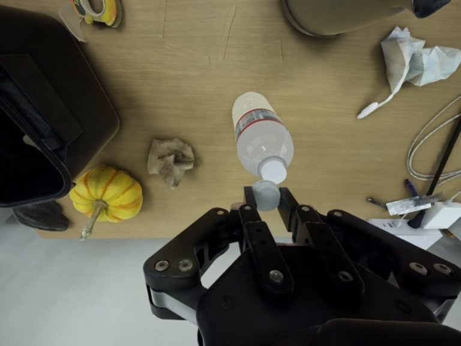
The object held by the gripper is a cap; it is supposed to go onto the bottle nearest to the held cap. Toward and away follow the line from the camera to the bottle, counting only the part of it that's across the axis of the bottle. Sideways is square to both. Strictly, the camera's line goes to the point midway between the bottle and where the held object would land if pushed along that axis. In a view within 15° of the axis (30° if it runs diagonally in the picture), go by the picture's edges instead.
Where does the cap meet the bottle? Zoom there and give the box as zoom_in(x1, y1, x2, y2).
zoom_in(220, 130, 320, 230)
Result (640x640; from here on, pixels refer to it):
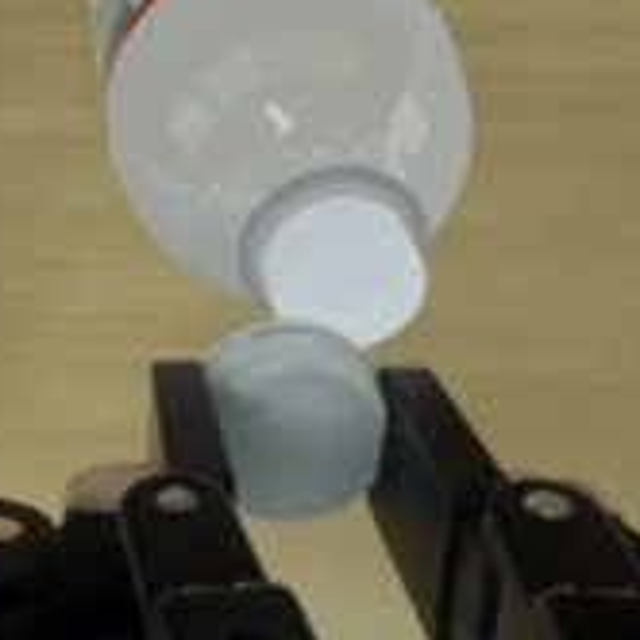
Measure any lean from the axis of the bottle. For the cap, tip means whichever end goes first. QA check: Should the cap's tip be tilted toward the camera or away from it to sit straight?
The tip should be tilted 11° toward the camera.
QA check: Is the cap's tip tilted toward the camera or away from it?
The tip is tilted 11° away from the camera.
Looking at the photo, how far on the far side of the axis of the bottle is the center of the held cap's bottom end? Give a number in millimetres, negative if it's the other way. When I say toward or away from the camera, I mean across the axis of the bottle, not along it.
8.8
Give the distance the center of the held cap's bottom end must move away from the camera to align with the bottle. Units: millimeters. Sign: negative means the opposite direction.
-8.8
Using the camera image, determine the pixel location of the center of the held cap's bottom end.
(281, 403)
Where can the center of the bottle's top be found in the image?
(349, 294)
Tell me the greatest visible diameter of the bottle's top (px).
156
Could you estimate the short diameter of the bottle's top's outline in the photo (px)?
116
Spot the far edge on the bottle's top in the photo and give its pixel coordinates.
(365, 348)
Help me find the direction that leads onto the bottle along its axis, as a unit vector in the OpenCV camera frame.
[-0.04, -0.60, 0.80]
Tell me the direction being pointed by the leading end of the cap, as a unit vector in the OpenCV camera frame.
[0.02, -0.43, 0.90]
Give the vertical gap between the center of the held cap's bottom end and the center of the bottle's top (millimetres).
8.8
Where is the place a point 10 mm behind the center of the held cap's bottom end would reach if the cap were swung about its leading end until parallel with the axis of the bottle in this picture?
(294, 452)
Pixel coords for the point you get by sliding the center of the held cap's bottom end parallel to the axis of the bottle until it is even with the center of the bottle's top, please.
(270, 364)
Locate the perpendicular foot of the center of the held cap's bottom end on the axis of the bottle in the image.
(364, 332)
